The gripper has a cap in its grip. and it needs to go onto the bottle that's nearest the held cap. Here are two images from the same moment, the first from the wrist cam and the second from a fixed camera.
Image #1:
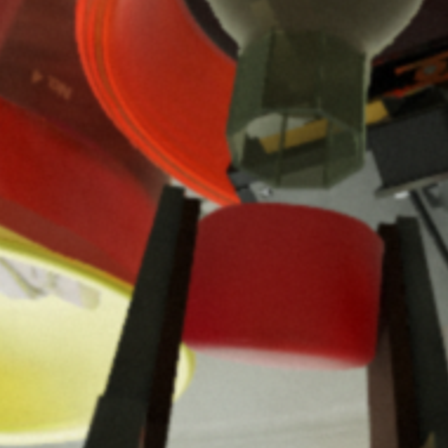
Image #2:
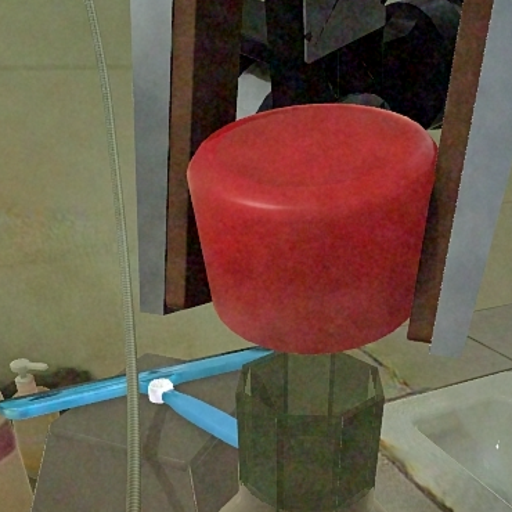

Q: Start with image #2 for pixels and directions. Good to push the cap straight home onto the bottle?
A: No. Tilt the cap's rear end 3° right and 17° away from the camera, pivoting on its leading end. Then guide it straight on.
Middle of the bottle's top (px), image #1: [295, 151]
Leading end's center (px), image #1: [290, 227]
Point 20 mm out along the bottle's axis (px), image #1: [286, 246]
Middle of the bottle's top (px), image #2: [309, 379]
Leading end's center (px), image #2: [314, 293]
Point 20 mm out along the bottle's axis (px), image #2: [314, 264]
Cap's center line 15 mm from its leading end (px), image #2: [312, 202]
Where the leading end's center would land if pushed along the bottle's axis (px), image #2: [310, 381]
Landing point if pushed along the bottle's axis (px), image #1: [297, 154]
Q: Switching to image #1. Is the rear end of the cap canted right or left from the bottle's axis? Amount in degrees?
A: Left, 1°
